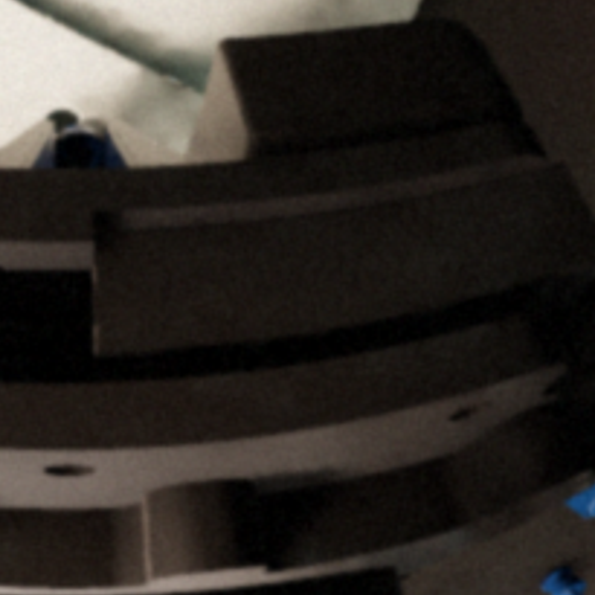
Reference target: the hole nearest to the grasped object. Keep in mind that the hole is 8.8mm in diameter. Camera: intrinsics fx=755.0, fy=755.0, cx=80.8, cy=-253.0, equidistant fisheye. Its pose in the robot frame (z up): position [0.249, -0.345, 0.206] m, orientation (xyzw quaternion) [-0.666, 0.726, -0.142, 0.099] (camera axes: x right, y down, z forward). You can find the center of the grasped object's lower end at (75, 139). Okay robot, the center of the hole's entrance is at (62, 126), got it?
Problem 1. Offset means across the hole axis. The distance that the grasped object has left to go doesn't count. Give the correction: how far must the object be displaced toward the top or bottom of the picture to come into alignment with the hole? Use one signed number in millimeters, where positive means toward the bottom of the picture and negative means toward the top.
-3.1 mm
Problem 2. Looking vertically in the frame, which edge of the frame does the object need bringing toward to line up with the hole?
The top edge
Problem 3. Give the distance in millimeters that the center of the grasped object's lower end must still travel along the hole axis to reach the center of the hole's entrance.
Hard to tell when looking along the axis: probably 0 to 3 mm. A side view would help.
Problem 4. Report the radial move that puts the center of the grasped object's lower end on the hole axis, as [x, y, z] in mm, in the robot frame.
[3.4, 2.9, 0.0]
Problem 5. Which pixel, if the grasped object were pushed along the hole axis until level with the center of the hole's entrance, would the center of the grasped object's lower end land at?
(75, 139)
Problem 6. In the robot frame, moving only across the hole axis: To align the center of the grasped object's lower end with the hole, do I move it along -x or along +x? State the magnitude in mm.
+x, 3.4 mm
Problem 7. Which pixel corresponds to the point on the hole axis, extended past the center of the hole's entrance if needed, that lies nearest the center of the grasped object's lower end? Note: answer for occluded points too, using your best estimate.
(62, 126)
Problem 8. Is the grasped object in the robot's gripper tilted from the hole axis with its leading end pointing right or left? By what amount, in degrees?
0°
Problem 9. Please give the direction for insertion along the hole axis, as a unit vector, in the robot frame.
[0.00, 0.00, -1.00]
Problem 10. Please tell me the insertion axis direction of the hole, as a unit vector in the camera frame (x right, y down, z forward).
[-0.05, 0.34, 0.94]
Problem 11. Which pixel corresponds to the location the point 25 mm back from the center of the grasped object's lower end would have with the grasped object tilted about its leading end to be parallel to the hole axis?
(80, 158)
